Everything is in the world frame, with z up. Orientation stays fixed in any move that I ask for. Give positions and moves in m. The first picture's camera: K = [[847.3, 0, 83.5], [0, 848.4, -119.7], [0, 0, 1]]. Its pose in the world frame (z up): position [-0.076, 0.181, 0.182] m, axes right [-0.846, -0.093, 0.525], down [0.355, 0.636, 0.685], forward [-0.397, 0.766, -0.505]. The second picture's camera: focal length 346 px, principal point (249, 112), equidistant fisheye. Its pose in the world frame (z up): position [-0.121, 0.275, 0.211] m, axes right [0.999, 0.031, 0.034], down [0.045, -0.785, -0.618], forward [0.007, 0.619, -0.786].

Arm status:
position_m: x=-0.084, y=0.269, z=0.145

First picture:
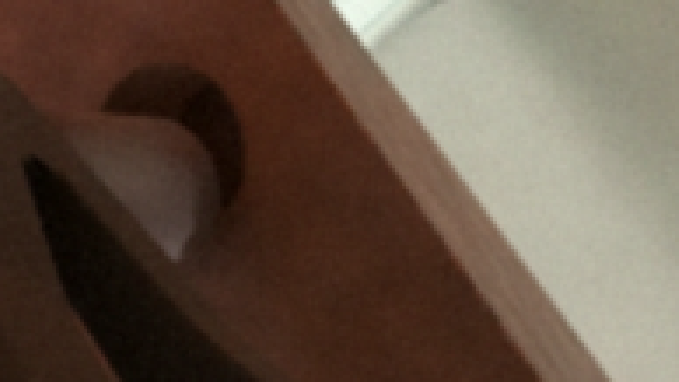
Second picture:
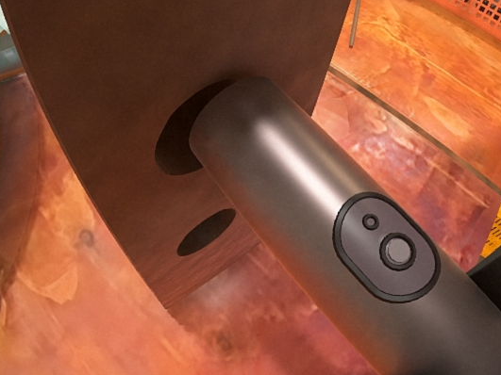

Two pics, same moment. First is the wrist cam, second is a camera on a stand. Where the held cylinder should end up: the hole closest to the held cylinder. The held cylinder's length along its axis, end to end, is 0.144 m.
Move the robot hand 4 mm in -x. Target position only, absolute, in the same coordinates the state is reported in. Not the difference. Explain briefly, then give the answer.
Now at x=-0.084, y=0.269, z=0.145
Move by x=-0.004, y=0.000, z=0.000
x: -0.084 - 0.004 = -0.088
y: 0.269 + 0.000 = 0.269
z: 0.145 + 0.000 = 0.145
Final answer: x=-0.088, y=0.269, z=0.145
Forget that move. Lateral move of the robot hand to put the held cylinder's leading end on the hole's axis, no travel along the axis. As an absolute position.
x=-0.087, y=0.266, z=0.140
